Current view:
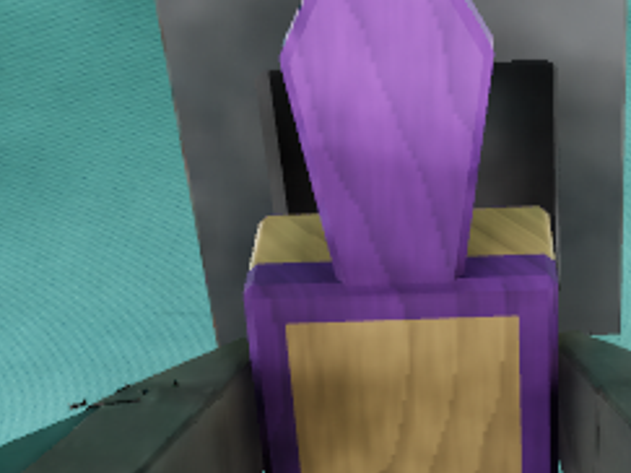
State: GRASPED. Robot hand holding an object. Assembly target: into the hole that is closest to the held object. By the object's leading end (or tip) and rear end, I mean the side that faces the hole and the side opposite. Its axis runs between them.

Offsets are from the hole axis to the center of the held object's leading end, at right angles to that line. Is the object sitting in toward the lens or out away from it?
out
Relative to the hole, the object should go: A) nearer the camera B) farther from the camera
A
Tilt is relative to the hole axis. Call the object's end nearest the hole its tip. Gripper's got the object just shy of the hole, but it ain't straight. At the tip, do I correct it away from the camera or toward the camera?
Toward
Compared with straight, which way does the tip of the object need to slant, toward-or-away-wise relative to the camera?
Toward the camera
